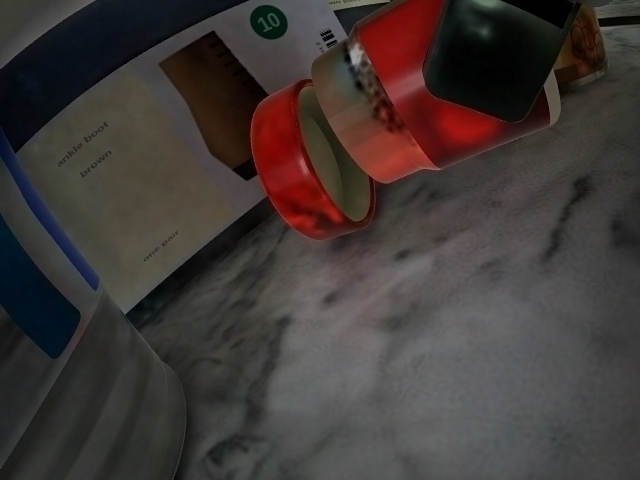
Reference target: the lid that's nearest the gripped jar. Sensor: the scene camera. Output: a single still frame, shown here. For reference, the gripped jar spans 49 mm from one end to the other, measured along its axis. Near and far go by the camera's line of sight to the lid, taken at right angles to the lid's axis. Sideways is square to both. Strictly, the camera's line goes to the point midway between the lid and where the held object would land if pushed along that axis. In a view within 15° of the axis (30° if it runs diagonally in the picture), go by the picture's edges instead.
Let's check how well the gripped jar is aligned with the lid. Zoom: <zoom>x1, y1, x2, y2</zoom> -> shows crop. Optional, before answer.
<zoom>170, 0, 460, 290</zoom>
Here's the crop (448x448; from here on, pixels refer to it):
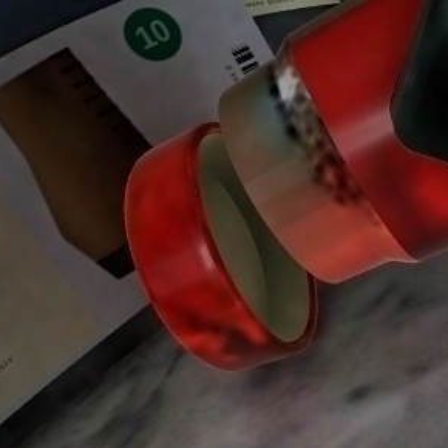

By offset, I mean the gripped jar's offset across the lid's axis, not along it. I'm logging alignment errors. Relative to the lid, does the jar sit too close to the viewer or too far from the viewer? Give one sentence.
It sits too far from the viewer.

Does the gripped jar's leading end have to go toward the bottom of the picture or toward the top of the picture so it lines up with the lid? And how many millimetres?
Down, 6.8 mm

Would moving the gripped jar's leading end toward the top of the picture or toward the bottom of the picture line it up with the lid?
Down

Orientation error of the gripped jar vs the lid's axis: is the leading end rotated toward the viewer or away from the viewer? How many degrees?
Away, 4°

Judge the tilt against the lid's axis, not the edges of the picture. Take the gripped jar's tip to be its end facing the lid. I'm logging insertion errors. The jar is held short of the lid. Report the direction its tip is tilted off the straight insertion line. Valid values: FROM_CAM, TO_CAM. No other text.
FROM_CAM

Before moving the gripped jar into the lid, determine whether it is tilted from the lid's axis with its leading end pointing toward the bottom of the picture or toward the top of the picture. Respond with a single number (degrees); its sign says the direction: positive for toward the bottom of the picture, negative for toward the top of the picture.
6

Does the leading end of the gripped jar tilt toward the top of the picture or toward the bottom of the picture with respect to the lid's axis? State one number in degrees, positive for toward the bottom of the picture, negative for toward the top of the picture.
6
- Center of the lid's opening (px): [265, 232]
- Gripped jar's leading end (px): [292, 180]
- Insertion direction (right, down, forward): [-0.84, 0.23, 0.49]
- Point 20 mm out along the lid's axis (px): [371, 192]
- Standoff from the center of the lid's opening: 6.4 mm
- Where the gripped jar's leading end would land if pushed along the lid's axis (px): [261, 193]
